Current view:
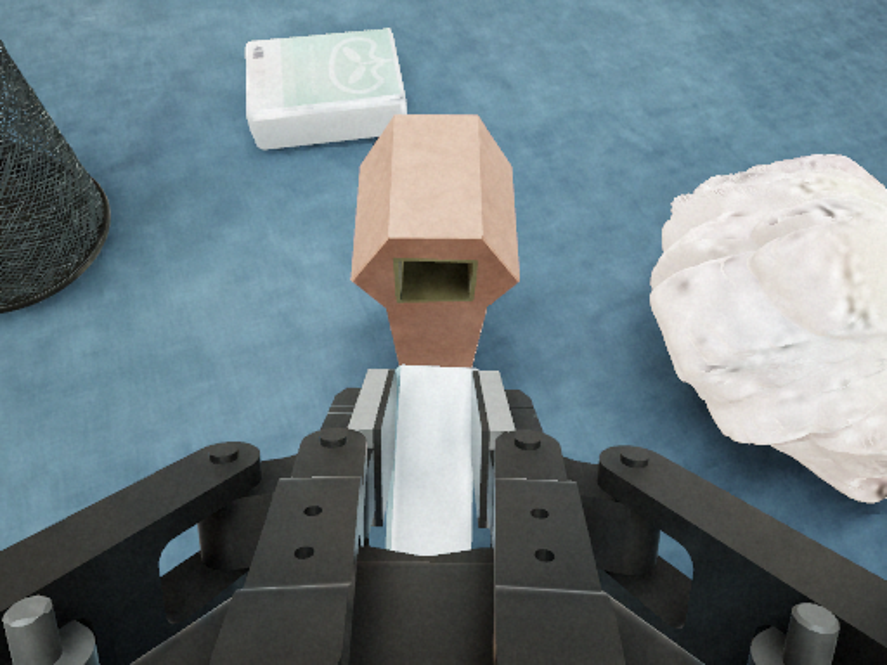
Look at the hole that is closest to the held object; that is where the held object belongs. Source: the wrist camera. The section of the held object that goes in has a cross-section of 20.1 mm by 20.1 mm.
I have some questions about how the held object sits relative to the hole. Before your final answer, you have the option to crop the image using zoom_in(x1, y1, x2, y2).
zoom_in(270, 210, 690, 630)
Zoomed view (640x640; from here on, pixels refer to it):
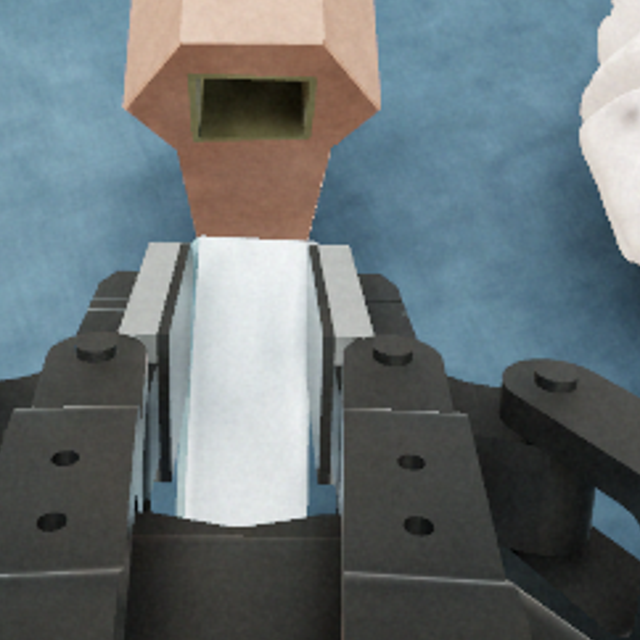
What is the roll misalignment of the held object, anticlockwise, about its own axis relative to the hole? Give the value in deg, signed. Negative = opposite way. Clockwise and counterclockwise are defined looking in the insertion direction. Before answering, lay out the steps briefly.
Across its leading end, its midline runs from (192, 241) to (304, 247)
Matched to the hole, that would run from (192, 244) to (306, 245)
So it's rolled about 11° clockwise
=> -11
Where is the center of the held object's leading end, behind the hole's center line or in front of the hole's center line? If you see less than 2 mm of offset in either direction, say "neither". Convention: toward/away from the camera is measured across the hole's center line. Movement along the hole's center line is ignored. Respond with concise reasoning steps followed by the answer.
Leading end at (249, 244), hole at (252, 110)
Gap along the axis ≈ 27.9 mm
Pushed straight in, it lands at (250, 109)
Its miss has a component of 0.6 px toward the viewer
Scale that way ≈ 2.93 px/mm
Offset = 0.6 / 2.93 = 0.2 mm
=> neither
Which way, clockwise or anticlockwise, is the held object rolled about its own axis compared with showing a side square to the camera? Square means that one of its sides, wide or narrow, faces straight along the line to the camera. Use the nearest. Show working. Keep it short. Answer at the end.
Across its leading end, its midline runs from (192, 241) to (304, 247)
Square to the camera, that would run from (192, 244) to (305, 245)
So it's rolled about 10° clockwise
=> clockwise
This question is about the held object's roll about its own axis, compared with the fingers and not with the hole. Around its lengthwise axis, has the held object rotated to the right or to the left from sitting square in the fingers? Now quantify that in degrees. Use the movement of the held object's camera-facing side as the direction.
right, 11°
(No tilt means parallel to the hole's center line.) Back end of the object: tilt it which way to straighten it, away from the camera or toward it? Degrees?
Toward the camera, 11°
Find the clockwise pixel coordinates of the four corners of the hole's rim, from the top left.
(193, 78), (310, 78), (304, 139), (199, 138)
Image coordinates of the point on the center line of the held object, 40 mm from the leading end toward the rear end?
(246, 485)
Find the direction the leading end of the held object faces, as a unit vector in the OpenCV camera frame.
[0.00, -0.95, 0.31]
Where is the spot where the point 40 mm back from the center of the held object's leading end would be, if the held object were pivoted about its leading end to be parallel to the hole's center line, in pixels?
(247, 480)
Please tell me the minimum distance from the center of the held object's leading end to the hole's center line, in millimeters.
0.4 mm
